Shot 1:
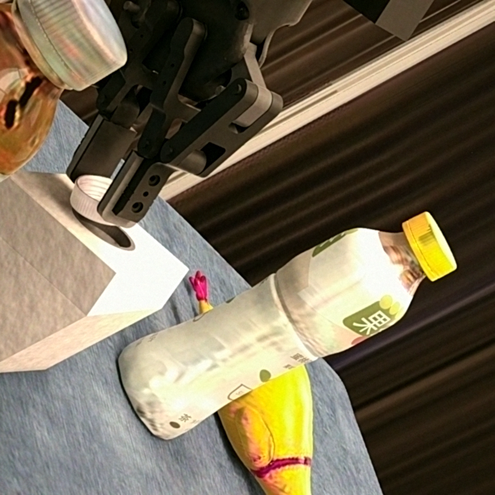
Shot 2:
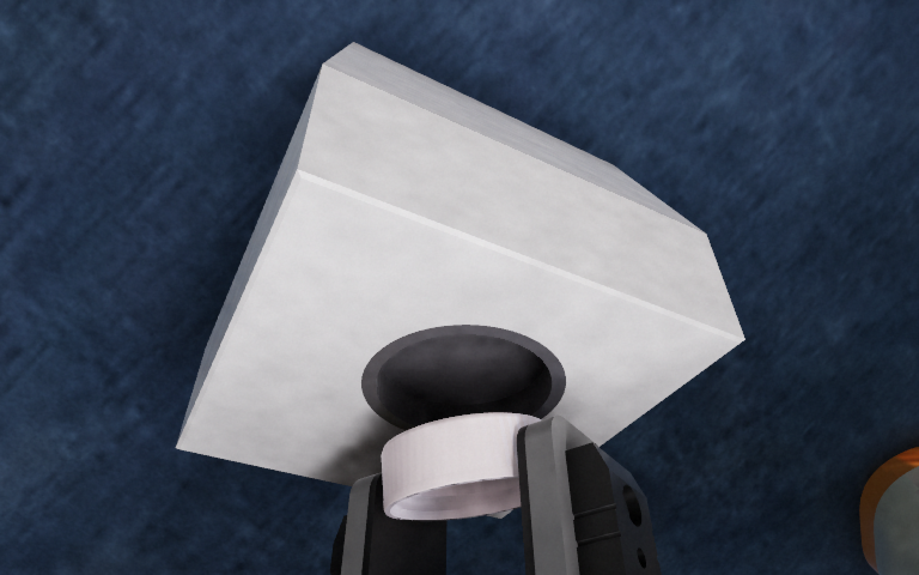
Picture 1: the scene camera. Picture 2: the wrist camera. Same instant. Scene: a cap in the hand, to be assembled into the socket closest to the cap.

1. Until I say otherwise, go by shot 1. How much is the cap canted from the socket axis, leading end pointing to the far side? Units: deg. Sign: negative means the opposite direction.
8.4

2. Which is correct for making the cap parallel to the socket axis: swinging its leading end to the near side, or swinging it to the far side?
Near side

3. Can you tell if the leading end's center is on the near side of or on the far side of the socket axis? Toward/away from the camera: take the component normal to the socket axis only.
Near side

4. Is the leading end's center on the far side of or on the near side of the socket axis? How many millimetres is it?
0.7 mm to the near side

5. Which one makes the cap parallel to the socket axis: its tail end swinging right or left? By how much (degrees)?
12.7° right

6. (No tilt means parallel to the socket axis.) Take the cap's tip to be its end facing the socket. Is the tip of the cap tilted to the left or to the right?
The tip is tilted to the right.
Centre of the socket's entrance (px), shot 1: (104, 227)
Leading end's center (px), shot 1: (99, 210)
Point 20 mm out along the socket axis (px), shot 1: (125, 196)
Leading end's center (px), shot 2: (465, 439)
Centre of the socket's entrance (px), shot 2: (463, 388)
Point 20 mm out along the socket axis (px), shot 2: (465, 489)
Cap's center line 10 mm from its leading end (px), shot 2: (473, 492)
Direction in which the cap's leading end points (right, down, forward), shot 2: [-0.14, -0.87, 0.48]
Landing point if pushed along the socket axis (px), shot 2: (464, 408)
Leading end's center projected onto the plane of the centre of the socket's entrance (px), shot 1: (92, 220)
